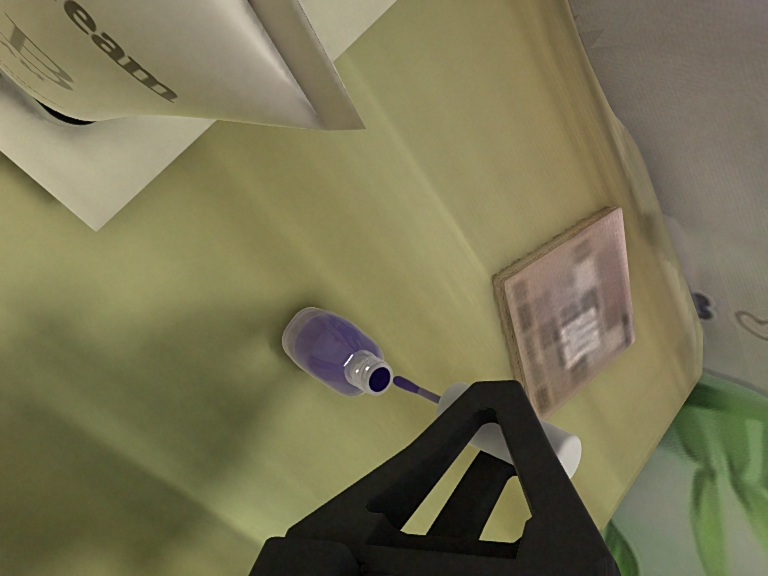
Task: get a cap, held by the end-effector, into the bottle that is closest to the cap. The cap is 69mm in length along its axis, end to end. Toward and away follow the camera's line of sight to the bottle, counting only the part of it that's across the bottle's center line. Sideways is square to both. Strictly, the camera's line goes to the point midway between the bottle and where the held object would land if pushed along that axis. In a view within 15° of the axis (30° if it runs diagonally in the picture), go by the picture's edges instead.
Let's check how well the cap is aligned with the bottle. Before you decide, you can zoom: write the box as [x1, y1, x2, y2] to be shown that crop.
[320, 310, 450, 440]
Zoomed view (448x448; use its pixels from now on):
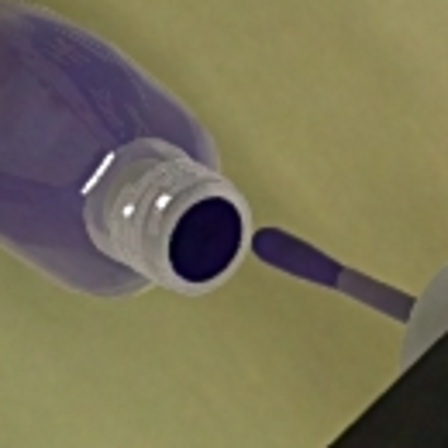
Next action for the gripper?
Swing the cap's back end 4° toward the bottom of the picture and 6° nearer to the camera, pivoting on its leading end. Move the cap 2.8 mm toward the bottom of the picture and 6.1 mm nearer to the camera. Then push it straight in.
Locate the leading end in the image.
(260, 240)
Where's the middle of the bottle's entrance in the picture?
(206, 240)
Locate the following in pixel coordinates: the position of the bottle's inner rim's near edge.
(177, 222)
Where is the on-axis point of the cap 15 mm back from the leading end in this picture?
(364, 289)
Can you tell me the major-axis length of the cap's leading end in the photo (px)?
38 px
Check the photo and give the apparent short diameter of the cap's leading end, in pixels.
25 px
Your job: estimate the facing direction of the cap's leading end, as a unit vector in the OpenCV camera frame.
[-0.66, -0.20, 0.72]
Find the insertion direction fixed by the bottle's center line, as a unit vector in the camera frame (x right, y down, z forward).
[-0.57, -0.21, 0.80]
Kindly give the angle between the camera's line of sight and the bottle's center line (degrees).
41°
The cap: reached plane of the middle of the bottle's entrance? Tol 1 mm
Yes
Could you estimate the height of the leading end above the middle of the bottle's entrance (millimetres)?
0.3 mm
